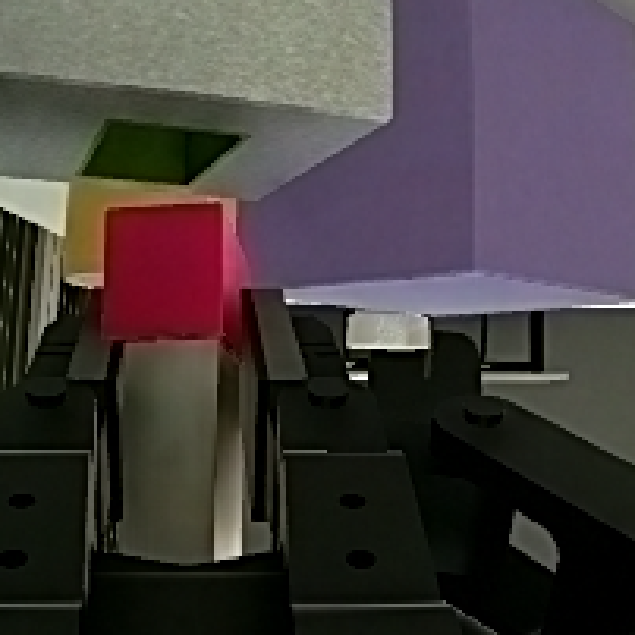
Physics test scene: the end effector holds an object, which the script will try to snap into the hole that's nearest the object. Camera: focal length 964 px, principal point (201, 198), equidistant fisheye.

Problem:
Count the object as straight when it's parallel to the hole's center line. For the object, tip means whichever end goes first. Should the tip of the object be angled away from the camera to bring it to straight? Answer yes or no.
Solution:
no

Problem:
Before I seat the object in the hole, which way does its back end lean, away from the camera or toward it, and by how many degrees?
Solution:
Toward the camera, by 9 degrees.

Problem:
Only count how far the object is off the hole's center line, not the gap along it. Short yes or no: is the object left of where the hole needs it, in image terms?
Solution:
No

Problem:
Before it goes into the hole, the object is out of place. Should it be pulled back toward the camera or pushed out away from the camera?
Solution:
Pushed out

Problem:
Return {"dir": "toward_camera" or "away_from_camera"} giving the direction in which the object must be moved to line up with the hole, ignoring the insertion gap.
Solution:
{"dir": "away_from_camera"}

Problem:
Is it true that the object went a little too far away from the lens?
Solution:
No

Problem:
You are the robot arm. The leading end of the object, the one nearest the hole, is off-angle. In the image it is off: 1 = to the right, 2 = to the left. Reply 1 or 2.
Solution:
2
